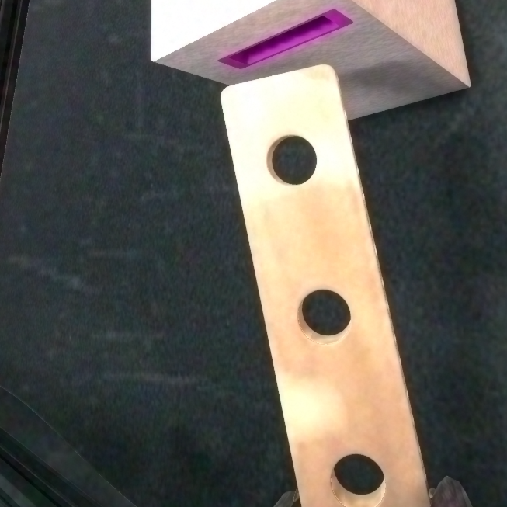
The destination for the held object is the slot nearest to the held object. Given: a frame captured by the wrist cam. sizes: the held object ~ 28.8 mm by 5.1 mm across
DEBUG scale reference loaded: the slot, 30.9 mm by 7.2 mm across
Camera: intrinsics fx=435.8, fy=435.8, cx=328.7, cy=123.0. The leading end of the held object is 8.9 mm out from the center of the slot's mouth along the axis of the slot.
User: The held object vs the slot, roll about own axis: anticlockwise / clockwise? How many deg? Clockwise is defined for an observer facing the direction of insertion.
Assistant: clockwise, 26 degrees
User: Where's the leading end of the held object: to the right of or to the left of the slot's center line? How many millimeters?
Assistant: left, 1.7 mm
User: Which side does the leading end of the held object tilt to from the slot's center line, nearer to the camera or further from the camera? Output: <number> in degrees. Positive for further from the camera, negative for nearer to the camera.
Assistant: -9
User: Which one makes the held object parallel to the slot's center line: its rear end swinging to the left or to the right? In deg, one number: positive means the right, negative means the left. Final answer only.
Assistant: -8
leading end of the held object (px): (276, 76)
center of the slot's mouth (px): (281, 42)
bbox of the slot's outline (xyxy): [228, 15, 340, 64]
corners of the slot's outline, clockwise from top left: (228, 57), (322, 15), (340, 26), (247, 64)
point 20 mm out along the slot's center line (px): (287, 119)
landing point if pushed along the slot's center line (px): (274, 43)
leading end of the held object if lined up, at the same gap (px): (283, 75)
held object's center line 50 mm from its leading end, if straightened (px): (291, 292)
